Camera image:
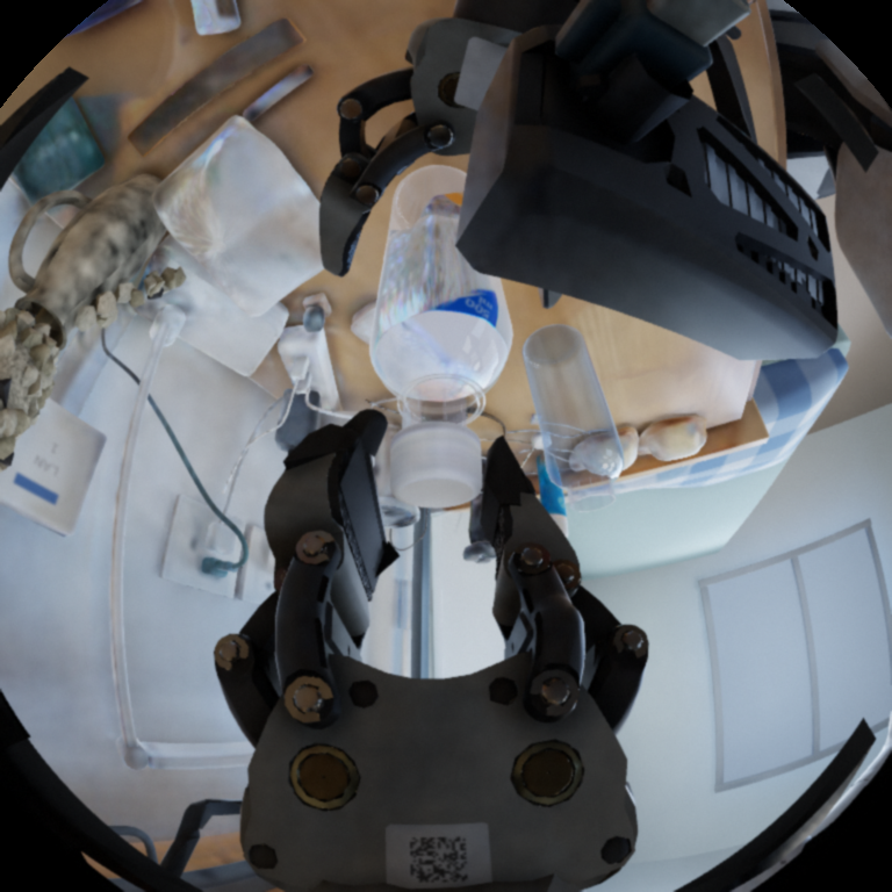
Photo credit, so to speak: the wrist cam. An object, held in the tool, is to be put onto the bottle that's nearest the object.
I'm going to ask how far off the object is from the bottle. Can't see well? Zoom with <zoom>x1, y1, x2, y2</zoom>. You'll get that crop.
<zoom>370, 360, 540, 530</zoom>
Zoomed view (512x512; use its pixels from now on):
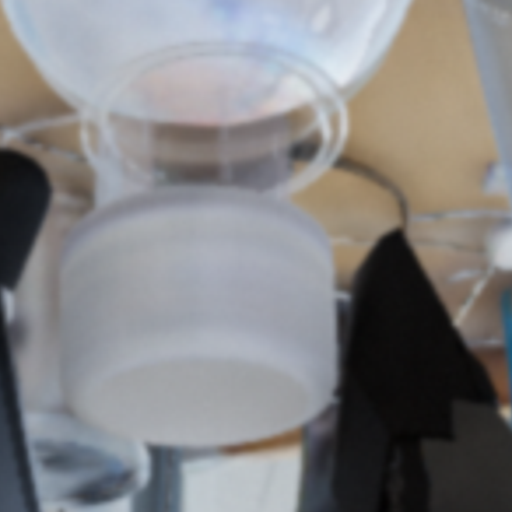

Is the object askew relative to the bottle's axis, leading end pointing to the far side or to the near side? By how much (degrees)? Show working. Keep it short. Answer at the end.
Leading end at (196, 257)
10 mm back along its center line: (197, 339)
If it were straight, that would be at (197, 338)
The difference has a component of 1.1 px to the far side
At about 4.28 px/mm, that's 1.1 / 4.28 = 0.3 mm
Its rear end leans asin(0.3 / 10) = 2° that way, so its leading end points to the near side
Answer: Near side, 2°

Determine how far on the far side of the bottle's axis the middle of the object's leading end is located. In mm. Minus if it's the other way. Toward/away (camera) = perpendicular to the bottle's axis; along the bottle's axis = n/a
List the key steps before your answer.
Leading end at (196, 257), bottle at (195, 234)
Gap along the axis ≈ 7.4 mm
Pushed straight on, it lands at (195, 201)
Its miss has a component of 33.3 px to the near side
Scale that way ≈ 4.68 px/mm
Offset = 33.3 / 4.68 = 7.1 mm
Answer: -7.1
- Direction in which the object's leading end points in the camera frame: [-0.03, -0.87, 0.49]
